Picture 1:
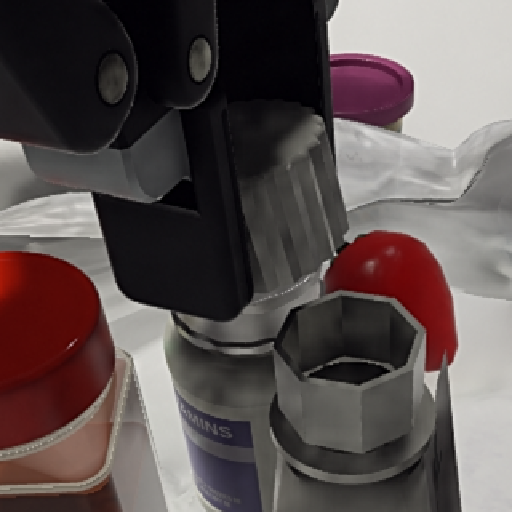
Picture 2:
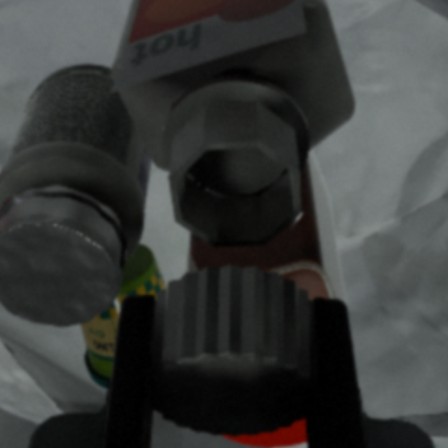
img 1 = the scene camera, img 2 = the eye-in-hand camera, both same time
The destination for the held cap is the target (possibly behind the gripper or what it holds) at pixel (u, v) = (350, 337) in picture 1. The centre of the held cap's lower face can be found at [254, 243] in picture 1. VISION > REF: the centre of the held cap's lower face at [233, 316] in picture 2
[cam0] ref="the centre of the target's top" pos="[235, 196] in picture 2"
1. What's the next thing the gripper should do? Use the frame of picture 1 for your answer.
Tilt the held cap's tail end 10° right and 5° closer to the camera, pivoting on its leading end. Shift the held cap 15.4 mm right and 7.3 mm closer to the camera. Then slide it straight on.
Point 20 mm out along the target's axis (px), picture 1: [347, 246]
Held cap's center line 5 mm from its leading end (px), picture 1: [246, 217]
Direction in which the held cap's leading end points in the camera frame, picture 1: [0.18, 0.75, 0.63]
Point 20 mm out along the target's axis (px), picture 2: [236, 262]
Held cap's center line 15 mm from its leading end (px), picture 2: [232, 382]
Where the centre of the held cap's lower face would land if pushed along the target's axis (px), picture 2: [233, 261]
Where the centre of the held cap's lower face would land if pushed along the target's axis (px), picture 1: [263, 317]
